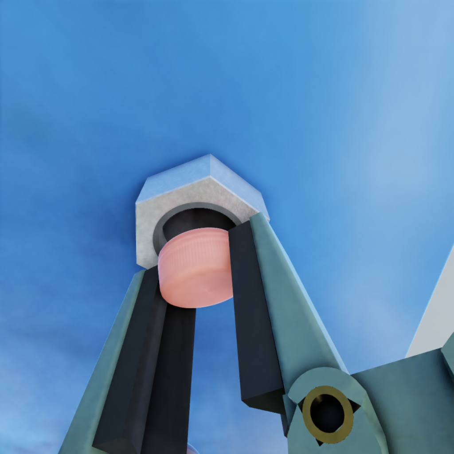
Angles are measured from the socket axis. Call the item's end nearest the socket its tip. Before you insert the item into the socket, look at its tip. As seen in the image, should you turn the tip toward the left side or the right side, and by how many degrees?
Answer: The right side, 12 degrees
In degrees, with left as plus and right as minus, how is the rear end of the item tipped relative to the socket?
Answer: -12°
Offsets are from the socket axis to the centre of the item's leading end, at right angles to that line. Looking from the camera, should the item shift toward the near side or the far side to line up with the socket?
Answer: Far side
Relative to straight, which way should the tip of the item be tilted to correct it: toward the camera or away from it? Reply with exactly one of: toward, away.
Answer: away
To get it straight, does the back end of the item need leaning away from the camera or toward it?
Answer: Toward the camera
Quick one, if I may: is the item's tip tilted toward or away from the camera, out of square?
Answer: Toward
